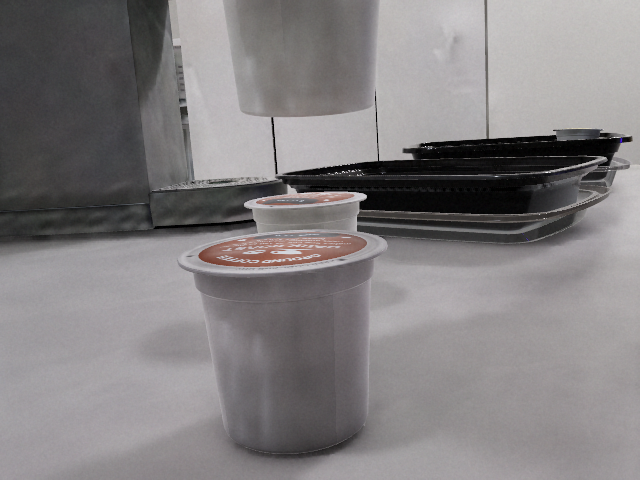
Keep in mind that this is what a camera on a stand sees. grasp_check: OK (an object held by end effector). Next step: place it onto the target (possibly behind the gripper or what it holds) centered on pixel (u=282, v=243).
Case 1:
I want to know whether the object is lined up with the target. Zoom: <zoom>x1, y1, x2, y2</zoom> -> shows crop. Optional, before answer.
<zoom>130, 0, 520, 390</zoom>
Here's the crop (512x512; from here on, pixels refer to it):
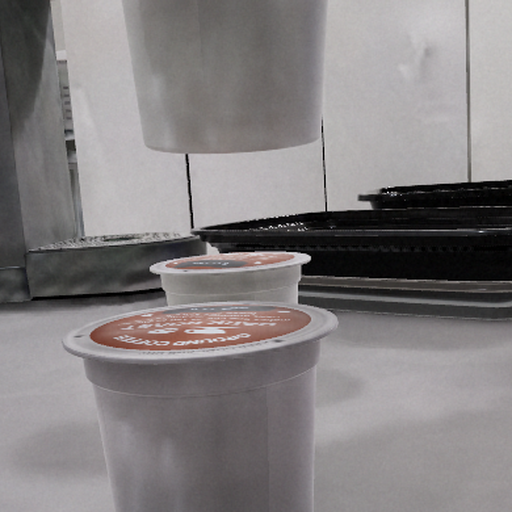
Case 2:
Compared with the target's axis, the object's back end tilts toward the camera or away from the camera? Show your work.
Leading end at (232,142)
20 mm back along its center line: (227,41)
If it were straight, that would be at (226,43)
The difference has a component of 2.4 px toward the camera
At about 0.81 px/mm, that's 2.4 / 0.81 = 3.0 mm
Its back end leans asin(3.0 / 20) = 9° that way, so its leading end points away from the camera
So: Toward
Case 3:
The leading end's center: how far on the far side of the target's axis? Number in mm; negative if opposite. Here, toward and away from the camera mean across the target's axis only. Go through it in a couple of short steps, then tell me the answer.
Leading end at (232,142), target at (200,319)
Gap along the axis ≈ 32.6 mm
Pushed straight on, it lands at (243,295)
Its miss has a component of 21.0 px away from the camera
Scale that way ≈ 0.84 px/mm
Offset = 21.0 / 0.84 = 25.0 mm
So: 25.0
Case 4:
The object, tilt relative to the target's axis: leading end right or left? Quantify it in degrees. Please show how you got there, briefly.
Leading end at (232,142)
20 mm back along its center line: (227,41)
If it were straight, that would be at (226,43)
The difference has a component of 1.2 px right
At about 4.91 px/mm, that's 1.2 / 4.91 = 0.2 mm
Its back end leans asin(0.2 / 20) = 1° that way, so its leading end points left
So: Left, 1 degree
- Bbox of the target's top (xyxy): [81, 299, 318, 347]
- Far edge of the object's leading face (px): (230,133)
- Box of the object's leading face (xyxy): [144, 132, 321, 155]
